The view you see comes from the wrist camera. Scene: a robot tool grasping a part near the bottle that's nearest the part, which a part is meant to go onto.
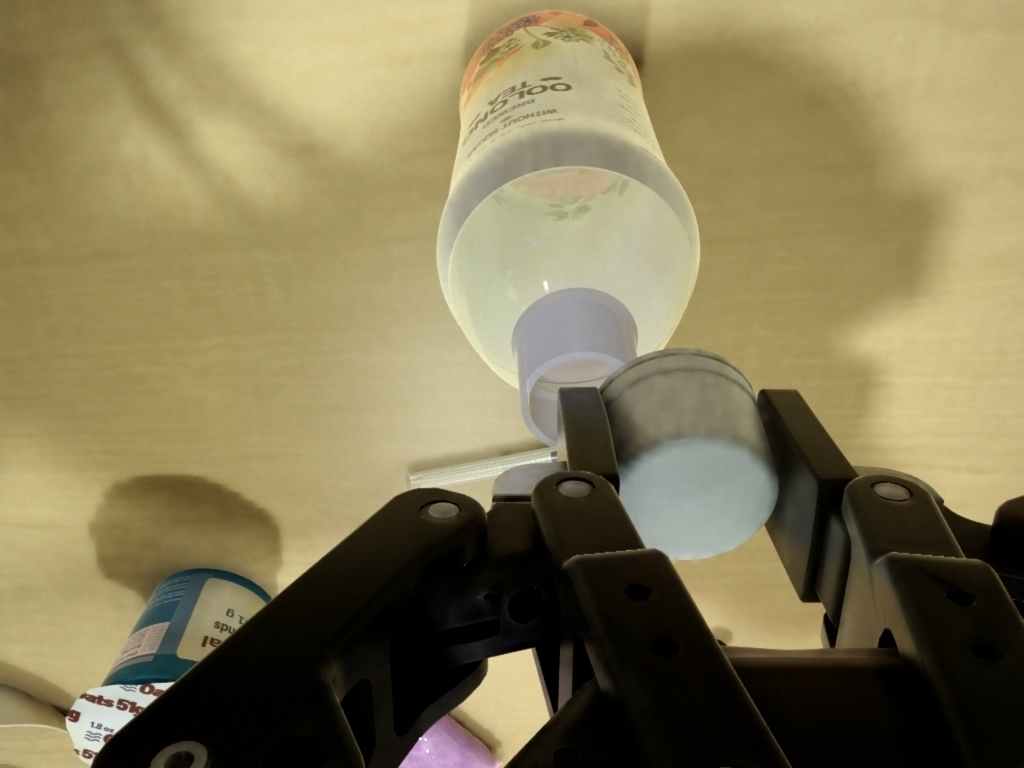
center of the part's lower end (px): (670, 414)
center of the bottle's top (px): (583, 404)
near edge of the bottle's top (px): (572, 352)
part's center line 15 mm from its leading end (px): (682, 466)
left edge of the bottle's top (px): (521, 415)
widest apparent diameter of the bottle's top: 125 px
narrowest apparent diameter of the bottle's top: 101 px
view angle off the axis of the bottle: 36°
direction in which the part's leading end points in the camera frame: [0.01, -0.58, 0.82]
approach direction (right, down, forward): [0.00, -0.57, 0.82]
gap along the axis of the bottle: 6.5 mm
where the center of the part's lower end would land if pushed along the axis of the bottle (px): (666, 394)
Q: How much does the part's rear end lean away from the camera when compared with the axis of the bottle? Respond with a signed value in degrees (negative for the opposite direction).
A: 1
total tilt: 1°
